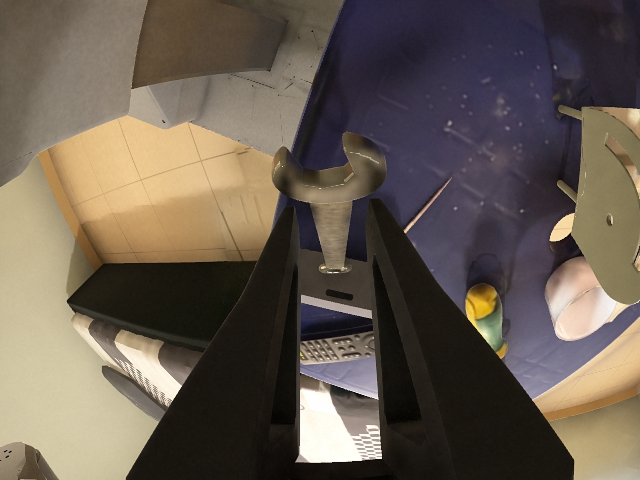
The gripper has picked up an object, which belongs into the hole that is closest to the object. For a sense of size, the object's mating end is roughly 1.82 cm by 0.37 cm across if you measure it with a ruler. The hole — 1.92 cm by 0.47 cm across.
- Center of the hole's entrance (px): (339, 294)
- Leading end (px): (335, 270)
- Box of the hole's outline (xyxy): [325, 289, 353, 300]
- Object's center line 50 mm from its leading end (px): (334, 250)
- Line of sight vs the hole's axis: 18.3°
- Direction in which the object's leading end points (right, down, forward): [0.06, 0.27, 0.96]
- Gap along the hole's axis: 30.2 mm
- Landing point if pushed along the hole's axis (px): (336, 288)
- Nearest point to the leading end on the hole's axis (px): (339, 278)

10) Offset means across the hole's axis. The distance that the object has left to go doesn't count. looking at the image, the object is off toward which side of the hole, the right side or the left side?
the left side

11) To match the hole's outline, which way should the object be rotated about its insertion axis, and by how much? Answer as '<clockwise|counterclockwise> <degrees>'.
clockwise 15.9

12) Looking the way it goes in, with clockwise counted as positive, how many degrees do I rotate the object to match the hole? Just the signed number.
+15.9

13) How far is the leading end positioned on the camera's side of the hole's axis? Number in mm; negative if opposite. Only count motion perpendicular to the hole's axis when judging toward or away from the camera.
-4.8

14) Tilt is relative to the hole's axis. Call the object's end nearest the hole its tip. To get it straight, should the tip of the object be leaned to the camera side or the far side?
Lean it 13.8° to the camera side.

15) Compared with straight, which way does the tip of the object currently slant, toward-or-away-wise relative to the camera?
Away from the camera
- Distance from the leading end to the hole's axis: 5.2 mm
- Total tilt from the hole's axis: 13.8°
